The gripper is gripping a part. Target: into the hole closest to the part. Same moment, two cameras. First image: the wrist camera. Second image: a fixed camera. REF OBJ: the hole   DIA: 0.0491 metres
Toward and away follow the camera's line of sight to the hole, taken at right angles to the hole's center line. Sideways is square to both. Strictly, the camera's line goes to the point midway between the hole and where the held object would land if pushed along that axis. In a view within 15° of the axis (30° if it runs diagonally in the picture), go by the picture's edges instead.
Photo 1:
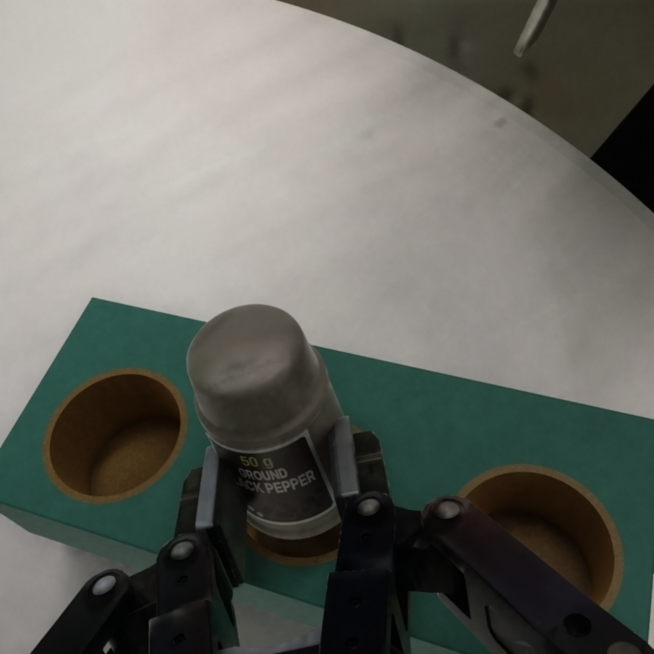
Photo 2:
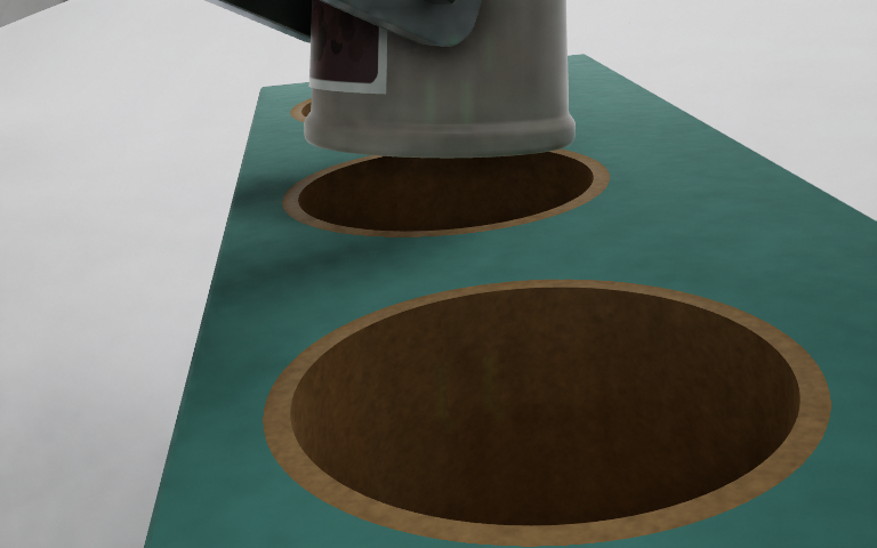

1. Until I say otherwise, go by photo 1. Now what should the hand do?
Tilt the part's tail end 9° nearer to the camera, pivoting on its leading end. Then guide it straight in.
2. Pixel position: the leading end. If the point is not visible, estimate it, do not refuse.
x=300, y=477
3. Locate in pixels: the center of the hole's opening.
x=304, y=484
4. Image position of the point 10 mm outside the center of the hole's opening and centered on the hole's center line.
x=300, y=473
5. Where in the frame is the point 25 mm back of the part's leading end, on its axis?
x=282, y=435
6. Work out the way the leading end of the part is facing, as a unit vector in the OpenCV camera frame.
[0.18, 0.66, 0.73]
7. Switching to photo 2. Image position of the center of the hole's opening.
x=445, y=183
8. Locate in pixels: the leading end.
x=439, y=142
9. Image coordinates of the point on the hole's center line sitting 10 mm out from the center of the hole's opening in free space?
x=440, y=124
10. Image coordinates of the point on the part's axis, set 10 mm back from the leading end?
x=440, y=80
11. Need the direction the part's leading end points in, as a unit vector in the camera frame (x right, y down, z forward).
[-0.02, 0.97, 0.24]
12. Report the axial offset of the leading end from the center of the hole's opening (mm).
6.9
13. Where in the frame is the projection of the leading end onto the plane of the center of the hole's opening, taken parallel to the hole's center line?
x=442, y=182
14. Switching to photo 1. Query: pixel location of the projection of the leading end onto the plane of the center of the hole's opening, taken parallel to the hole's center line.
x=303, y=484
